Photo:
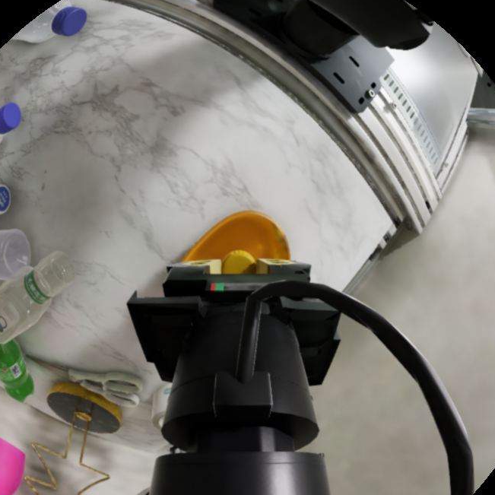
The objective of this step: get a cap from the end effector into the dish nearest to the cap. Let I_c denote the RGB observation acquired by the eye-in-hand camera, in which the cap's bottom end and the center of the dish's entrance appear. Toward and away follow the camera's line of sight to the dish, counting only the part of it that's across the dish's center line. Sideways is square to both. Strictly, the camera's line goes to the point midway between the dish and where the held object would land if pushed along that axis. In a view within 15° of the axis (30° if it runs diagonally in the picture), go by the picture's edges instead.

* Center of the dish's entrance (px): [238, 272]
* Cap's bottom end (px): [238, 267]
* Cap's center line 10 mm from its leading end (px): [238, 270]
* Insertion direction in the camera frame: [-0.16, -0.44, 0.88]
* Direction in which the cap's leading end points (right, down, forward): [0.02, -0.31, 0.95]
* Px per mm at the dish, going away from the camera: 1.0
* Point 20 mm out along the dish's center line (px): [242, 283]
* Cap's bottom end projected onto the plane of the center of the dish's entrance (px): [237, 264]
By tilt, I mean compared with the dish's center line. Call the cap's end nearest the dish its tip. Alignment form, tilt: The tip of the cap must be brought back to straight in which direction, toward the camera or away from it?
The tip must be brought back 12° toward the camera.
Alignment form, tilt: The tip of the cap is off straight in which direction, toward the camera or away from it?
The tip is off straight by 12° away from the camera.
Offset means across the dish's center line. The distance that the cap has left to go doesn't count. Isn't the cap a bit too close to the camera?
Yes
